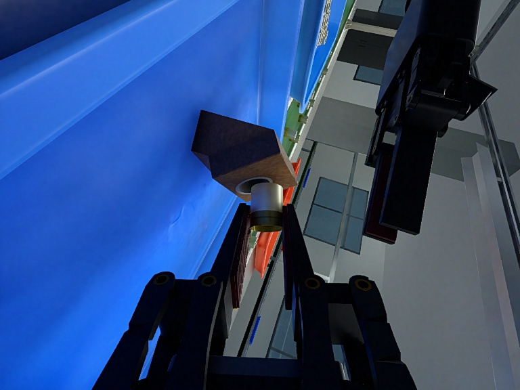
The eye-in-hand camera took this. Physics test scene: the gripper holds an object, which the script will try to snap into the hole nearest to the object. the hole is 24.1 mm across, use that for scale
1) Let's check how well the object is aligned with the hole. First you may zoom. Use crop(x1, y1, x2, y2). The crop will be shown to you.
crop(200, 160, 300, 260)
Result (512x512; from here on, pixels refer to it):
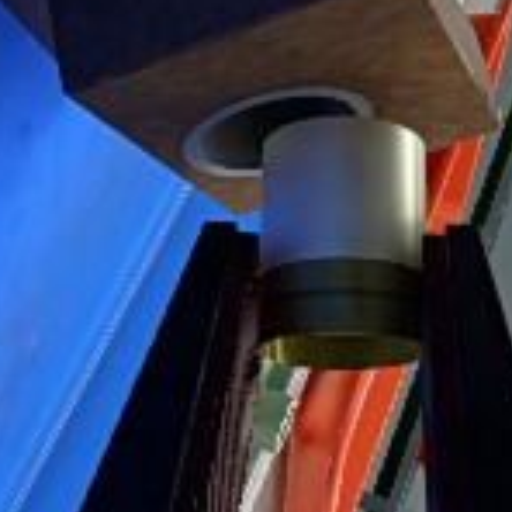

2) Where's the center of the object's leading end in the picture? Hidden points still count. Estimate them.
[343, 147]

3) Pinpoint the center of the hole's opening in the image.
[278, 134]

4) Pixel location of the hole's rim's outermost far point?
[287, 164]

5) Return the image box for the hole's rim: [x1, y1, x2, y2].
[199, 95, 357, 169]

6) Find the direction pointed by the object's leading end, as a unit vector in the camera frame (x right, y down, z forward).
[0.01, -0.94, 0.35]

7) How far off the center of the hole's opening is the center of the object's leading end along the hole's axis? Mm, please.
6.5 mm

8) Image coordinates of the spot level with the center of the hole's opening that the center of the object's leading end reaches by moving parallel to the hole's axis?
[333, 107]

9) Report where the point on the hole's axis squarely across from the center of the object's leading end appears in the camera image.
[287, 174]

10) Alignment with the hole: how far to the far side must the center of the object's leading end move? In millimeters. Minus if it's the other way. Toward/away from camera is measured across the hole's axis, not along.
5.0

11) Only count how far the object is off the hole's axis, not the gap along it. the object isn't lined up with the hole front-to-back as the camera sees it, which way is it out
forward, toward the camera
